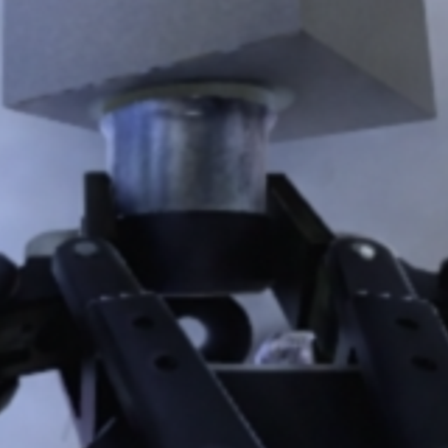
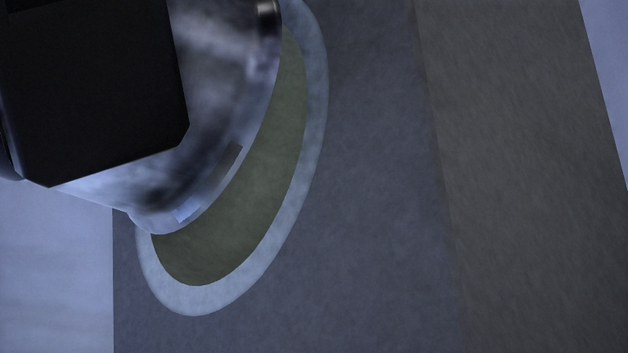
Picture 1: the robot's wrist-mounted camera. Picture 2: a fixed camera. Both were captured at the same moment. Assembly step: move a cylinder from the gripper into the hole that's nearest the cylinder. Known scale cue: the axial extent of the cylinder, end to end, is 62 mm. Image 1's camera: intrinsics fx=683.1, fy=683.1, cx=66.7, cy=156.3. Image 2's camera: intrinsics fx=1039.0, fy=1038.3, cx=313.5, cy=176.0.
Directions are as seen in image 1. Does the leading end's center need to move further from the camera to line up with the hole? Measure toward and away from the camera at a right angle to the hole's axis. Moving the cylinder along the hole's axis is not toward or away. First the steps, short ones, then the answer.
Image 1: leading end at (186, 122), hole at (186, 107)
Image 2: leading end at (197, 101), hole at (219, 149)
Let g be the gap along the axis, d the offset away from image 1's camera, and s the offset to the right in image 1
s ≈ -0.3 mm
In image 1 it looks 3.7 mm out along the axis: 0.97 g + 0.25 d = 3.7
In image 2 it looks -6.1 mm across the axis (down is positive): 1.0 d - 0.03 s = -6.1
Solving: g = 5.4 mm, d = -6.1 mm
Final answer: yes
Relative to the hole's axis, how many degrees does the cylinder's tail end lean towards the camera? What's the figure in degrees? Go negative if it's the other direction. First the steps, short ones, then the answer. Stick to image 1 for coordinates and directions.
If it were straight, the cylinder would be seen about 77° from end-on
It's seen about 73° from end-on
Its tail end leans 77 - 73 = 4° nearer to the camera, so its leading end points further from the camera
Final answer: 4
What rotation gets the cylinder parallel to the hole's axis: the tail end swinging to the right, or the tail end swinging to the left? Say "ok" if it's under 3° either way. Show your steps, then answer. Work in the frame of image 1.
Leading end at (186, 122)
30 mm back along its center line: (187, 244)
If it were straight, that would be at (190, 245)
The difference has a component of 3.0 px to the left
At about 4.29 px/mm, that's 3.0 / 4.29 = 0.7 mm
Its tail end leans asin(0.7 / 30) = 1° that way, so its leading end points to the right
Final answer: ok
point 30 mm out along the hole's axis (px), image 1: (191, 224)
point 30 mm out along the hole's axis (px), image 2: (35, 100)
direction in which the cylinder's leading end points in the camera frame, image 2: [0.79, 0.27, 0.56]
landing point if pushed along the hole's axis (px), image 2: (228, 110)
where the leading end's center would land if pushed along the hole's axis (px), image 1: (185, 101)
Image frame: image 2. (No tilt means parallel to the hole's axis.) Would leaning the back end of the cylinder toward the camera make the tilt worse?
No
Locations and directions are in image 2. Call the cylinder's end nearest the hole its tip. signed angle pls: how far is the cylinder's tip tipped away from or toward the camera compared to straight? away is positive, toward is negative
-2°
